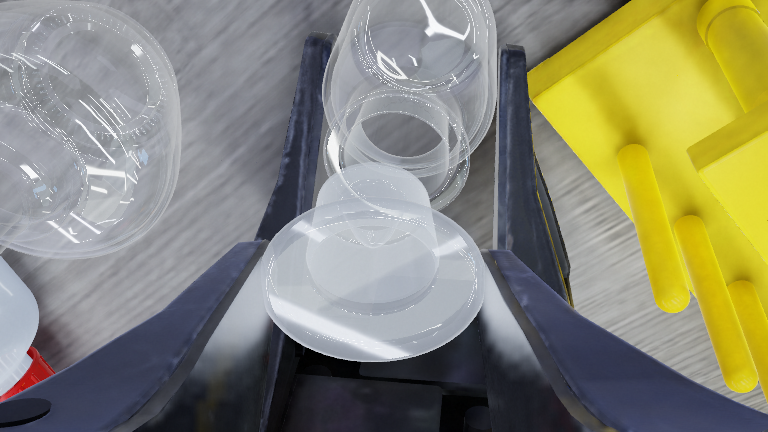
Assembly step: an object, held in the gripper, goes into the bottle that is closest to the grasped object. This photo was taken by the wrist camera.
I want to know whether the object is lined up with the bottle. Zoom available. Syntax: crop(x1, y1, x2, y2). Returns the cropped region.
crop(170, 40, 530, 400)
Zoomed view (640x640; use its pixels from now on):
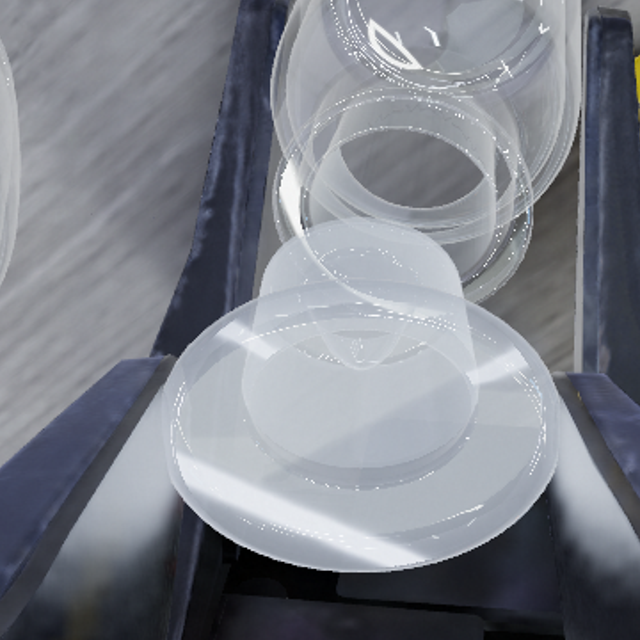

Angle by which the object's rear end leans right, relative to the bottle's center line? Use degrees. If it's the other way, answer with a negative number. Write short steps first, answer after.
Leading end at (361, 295)
20 mm back along its center line: (360, 434)
If it were straight, that would be at (335, 410)
The difference has a component of 28.7 px right
At about 10.47 px/mm, that's 28.7 / 10.47 = 2.7 mm
Its rear end leans asin(2.7 / 20) = 8° that way, so its leading end points left
Answer: 8

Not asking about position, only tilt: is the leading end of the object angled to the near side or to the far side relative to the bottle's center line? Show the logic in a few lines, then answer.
Leading end at (361, 295)
20 mm back along its center line: (360, 434)
If it were straight, that would be at (335, 410)
The difference has a component of 20.4 px to the far side
At about 8.16 px/mm, that's 20.4 / 8.16 = 2.5 mm
Its rear end leans asin(2.5 / 20) = 7° that way, so its leading end points to the near side
Answer: Near side

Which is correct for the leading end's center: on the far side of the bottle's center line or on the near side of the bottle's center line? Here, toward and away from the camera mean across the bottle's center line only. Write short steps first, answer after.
Leading end at (361, 295), bottle at (400, 216)
Gap along the axis ≈ 29.6 mm
Pushed straight in, it lands at (390, 163)
Its miss has a component of 49.2 px to the near side
Scale that way ≈ 7.01 px/mm
Offset = 49.2 / 7.01 = 7.0 mm
Answer: Near side
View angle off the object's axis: 42 degrees
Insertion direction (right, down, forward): [0.11, -0.56, 0.82]
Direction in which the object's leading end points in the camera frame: [-0.01, -0.68, 0.74]
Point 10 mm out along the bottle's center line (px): (392, 258)
